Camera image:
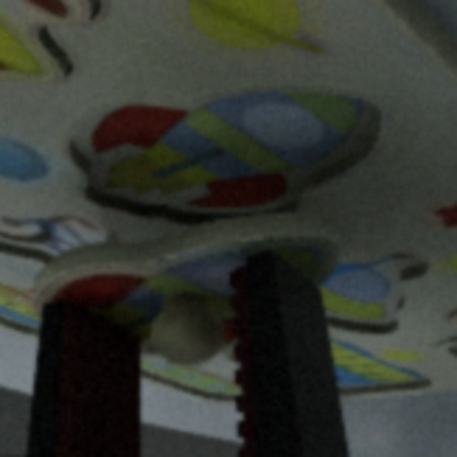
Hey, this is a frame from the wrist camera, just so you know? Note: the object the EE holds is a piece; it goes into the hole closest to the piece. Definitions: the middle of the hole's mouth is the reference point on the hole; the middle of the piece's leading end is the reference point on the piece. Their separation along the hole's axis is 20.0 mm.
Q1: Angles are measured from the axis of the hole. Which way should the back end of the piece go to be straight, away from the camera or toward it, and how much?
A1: Away from the camera, 6 degrees.
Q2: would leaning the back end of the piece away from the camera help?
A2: yes
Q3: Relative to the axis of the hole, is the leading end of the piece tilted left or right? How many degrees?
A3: left, 9°
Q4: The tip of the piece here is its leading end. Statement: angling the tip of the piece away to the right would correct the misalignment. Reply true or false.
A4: true
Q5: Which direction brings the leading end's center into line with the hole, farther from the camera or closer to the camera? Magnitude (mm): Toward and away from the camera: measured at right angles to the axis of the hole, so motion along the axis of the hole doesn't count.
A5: closer, 12.2 mm
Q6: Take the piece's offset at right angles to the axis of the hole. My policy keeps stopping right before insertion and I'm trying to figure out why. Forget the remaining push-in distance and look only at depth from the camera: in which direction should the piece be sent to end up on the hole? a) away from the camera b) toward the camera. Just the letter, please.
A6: b
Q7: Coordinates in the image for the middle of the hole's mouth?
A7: [212, 166]
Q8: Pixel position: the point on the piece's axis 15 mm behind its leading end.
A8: [176, 359]
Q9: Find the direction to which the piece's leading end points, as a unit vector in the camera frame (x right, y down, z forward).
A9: [0.00, -0.78, 0.63]
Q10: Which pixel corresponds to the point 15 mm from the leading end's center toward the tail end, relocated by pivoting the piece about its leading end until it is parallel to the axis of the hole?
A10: [162, 360]
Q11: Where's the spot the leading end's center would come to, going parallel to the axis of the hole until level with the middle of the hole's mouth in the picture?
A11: [194, 192]
